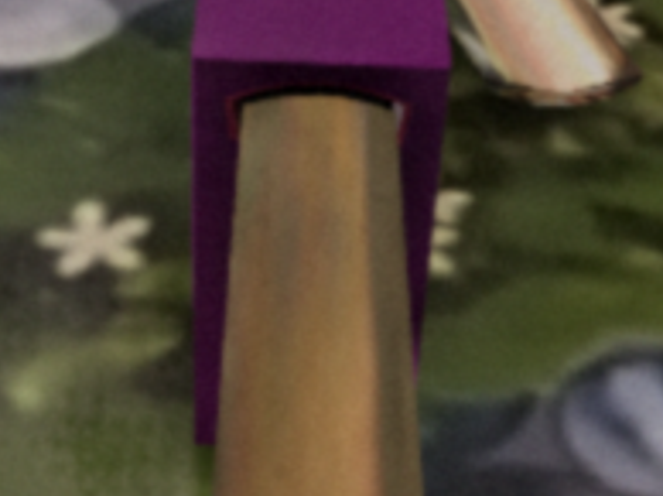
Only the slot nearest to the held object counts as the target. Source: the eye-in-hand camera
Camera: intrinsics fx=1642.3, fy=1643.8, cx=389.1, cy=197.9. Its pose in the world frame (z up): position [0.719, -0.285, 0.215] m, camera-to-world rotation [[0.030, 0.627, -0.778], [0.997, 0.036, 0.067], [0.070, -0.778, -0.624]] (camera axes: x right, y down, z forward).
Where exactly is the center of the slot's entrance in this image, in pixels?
(318, 112)
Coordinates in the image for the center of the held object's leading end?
(319, 115)
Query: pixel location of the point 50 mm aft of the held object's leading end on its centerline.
(318, 331)
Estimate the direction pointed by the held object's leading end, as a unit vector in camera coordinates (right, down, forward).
[-0.03, -0.56, 0.83]
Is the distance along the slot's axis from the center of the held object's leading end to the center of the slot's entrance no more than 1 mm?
No
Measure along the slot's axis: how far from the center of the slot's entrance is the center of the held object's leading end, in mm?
4.6 mm
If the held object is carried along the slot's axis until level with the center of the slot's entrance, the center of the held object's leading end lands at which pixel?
(319, 96)
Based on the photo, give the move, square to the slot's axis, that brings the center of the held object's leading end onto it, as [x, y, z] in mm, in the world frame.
[0.0, -0.1, -2.8]
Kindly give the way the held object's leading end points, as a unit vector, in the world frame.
[-1.00, 0.00, -0.09]
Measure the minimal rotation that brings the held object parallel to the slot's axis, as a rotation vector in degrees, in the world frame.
[0, 5, 0]
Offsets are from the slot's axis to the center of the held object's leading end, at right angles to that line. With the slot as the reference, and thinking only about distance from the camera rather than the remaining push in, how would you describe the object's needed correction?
Further from the camera
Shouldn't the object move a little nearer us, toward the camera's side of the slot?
No
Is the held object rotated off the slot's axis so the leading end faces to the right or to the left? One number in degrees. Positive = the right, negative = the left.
0
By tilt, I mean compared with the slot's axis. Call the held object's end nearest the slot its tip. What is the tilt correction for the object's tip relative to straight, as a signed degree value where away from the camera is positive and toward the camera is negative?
-5°
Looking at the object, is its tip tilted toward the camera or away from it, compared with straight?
away
